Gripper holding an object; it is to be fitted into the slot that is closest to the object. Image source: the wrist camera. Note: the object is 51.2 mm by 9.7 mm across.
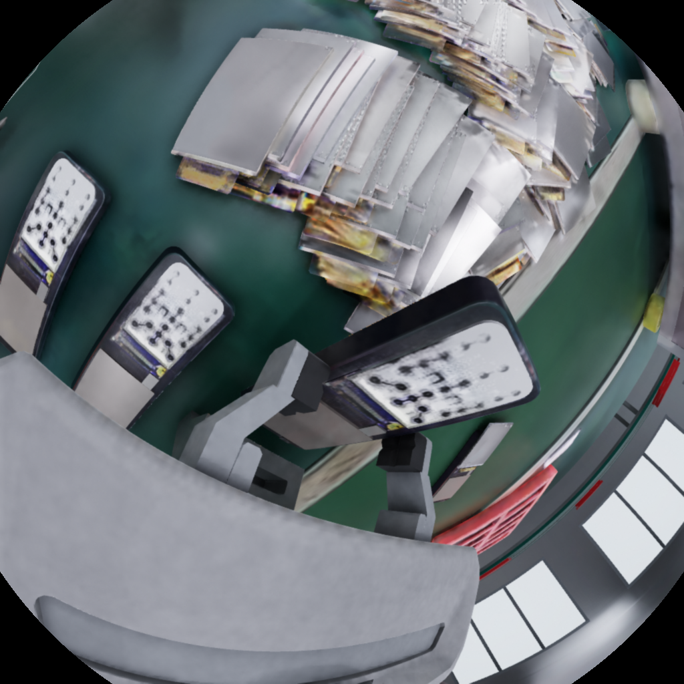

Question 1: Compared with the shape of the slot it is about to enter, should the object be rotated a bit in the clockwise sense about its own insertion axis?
No
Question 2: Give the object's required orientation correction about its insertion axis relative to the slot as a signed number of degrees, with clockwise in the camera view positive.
-2°
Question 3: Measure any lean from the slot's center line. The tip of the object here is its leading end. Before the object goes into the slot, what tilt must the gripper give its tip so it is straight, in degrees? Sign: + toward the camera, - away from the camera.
+5°
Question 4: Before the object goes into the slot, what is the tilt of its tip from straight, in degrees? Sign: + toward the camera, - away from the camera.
-5°
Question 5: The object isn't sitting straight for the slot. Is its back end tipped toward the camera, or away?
Toward
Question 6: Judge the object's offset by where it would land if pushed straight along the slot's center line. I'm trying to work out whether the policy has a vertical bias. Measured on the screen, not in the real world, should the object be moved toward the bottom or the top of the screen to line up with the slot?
Bottom
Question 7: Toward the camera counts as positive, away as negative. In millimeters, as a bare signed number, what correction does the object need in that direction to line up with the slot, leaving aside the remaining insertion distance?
7
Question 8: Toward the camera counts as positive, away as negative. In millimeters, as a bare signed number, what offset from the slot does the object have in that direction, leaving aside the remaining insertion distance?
-7
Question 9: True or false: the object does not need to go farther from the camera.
True
